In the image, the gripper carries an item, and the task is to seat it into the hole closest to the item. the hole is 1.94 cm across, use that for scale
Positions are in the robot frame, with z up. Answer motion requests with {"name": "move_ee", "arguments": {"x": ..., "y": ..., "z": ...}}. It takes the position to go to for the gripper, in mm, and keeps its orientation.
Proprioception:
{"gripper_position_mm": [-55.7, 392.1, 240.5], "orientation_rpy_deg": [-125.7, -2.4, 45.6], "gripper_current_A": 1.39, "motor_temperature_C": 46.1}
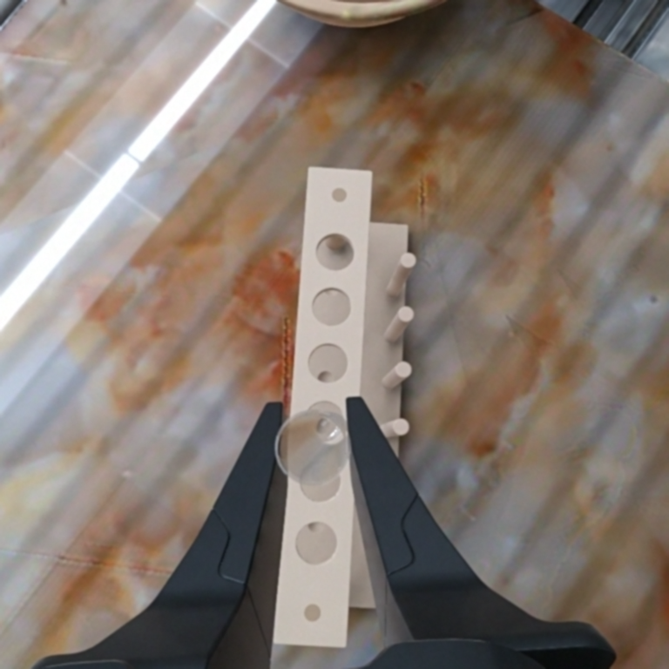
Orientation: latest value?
[-125.7, -2.4, 45.6]

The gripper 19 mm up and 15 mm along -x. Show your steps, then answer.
Now at [-55.7, 392.1, 240.5]
Move by [-15.0, 0.0, 19.0]
x: -55.7 - 15.0 = -70.7
y: 392.1 + 0.0 = 392.1
z: 240.5 + 19.0 = 259.5
Final answer: {"name": "move_ee", "arguments": {"x": -70.7, "y": 392.1, "z": 259.5}}
